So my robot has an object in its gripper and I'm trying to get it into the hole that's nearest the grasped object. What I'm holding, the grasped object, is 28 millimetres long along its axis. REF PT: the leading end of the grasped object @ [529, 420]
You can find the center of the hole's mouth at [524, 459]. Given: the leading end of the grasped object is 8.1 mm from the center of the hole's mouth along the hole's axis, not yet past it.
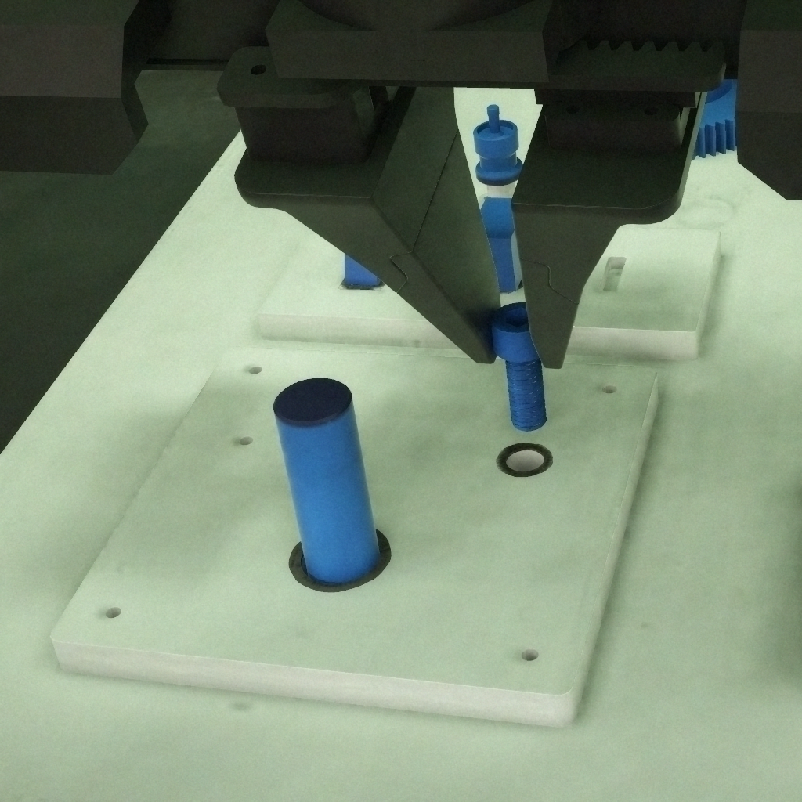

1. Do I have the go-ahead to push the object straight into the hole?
Not yet. Shift the object 1.8 mm left and 3.5 mm toward the camera. Then guide it straight in.
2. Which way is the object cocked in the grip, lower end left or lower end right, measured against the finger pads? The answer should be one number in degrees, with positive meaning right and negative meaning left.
0
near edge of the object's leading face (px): [530, 431]
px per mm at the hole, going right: 4.4
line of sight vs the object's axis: 54°
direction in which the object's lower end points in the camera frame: [0.12, 0.81, 0.57]
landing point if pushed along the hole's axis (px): [532, 449]
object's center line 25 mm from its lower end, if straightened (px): [519, 327]
